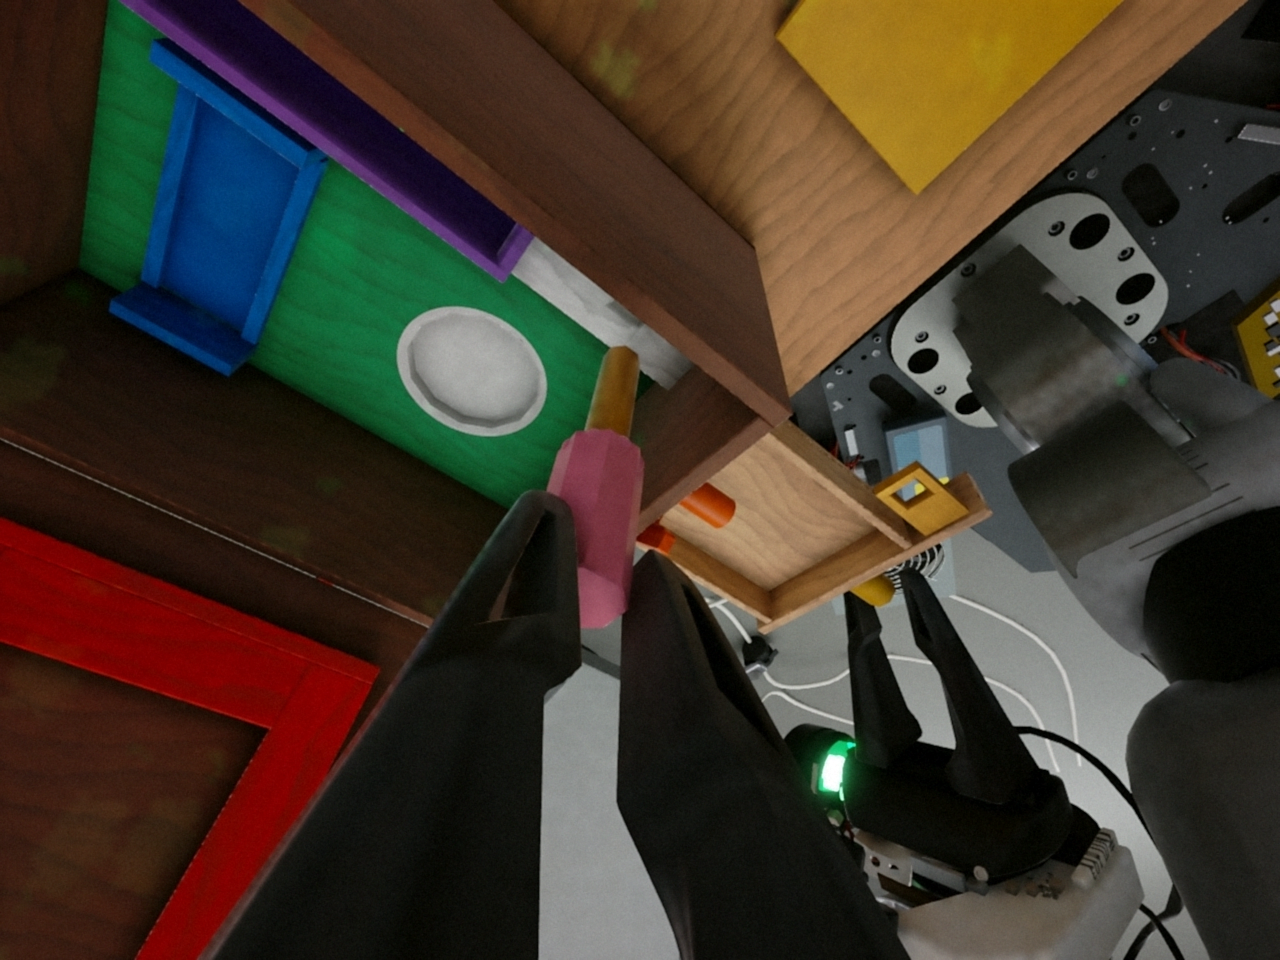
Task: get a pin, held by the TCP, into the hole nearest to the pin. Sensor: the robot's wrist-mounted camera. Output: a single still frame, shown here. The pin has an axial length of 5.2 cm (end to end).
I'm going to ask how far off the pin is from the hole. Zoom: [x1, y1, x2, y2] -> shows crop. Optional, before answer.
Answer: [410, 140, 740, 470]
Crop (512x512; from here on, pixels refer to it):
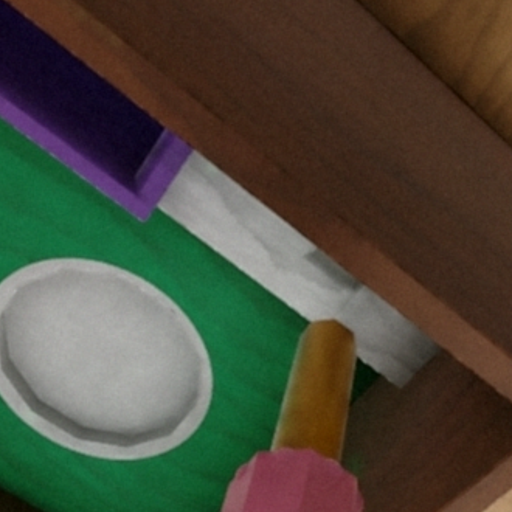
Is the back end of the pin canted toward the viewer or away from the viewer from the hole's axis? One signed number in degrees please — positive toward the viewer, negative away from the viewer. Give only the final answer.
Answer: 0
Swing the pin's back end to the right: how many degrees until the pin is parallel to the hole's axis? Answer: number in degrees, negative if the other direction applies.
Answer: +1
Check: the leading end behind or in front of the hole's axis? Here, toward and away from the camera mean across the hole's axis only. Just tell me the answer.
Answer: in front
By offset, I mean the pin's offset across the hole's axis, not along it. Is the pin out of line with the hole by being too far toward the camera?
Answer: Yes
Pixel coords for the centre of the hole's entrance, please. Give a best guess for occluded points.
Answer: [348, 252]
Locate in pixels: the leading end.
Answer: [331, 330]
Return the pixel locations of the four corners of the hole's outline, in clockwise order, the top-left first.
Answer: [343, 211], [390, 249], [352, 291], [307, 255]
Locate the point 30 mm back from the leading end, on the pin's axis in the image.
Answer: [296, 504]
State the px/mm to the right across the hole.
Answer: 7.3
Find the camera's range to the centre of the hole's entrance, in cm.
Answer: 12.7 cm
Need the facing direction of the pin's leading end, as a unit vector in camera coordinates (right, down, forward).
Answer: [0.08, -0.67, 0.74]
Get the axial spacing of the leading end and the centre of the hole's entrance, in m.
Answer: 0.0276 m
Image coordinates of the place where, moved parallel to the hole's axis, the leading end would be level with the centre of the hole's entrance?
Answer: [349, 227]
